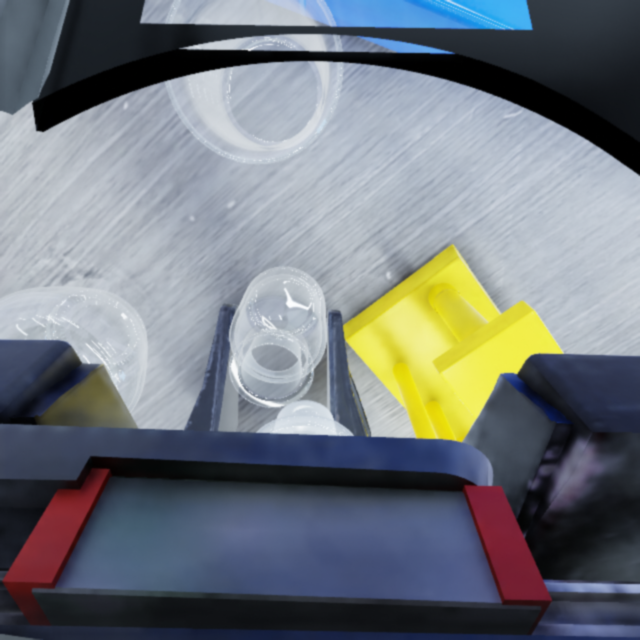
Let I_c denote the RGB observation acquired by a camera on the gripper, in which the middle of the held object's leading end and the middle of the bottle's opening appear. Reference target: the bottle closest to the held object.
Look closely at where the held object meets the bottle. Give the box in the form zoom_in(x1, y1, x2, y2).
zoom_in(230, 300, 420, 490)
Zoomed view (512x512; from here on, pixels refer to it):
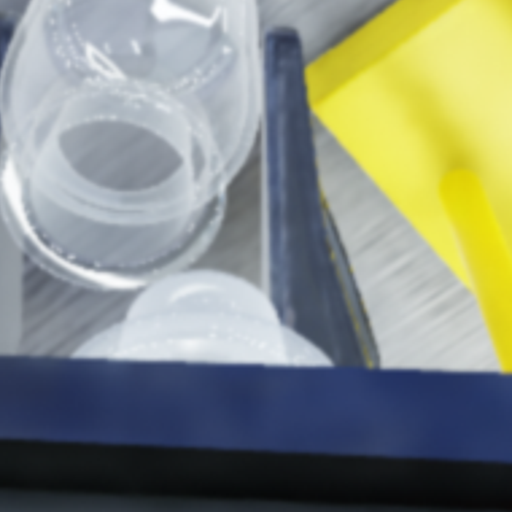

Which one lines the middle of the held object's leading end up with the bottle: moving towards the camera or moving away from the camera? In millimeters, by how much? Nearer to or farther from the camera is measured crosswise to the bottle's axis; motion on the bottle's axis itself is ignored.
11.0 mm towards

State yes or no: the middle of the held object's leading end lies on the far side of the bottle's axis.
yes
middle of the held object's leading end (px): (202, 335)
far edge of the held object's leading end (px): (193, 397)
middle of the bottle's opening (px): (110, 196)

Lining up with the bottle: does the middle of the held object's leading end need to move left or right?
left

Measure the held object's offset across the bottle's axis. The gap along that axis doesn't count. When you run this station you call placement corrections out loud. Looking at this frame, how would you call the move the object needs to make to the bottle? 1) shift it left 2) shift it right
1
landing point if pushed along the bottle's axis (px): (205, 271)
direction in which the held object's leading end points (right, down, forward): [-0.01, -0.41, 0.91]
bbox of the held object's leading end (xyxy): [123, 269, 281, 397]

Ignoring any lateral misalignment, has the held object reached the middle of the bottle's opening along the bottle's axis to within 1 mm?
no
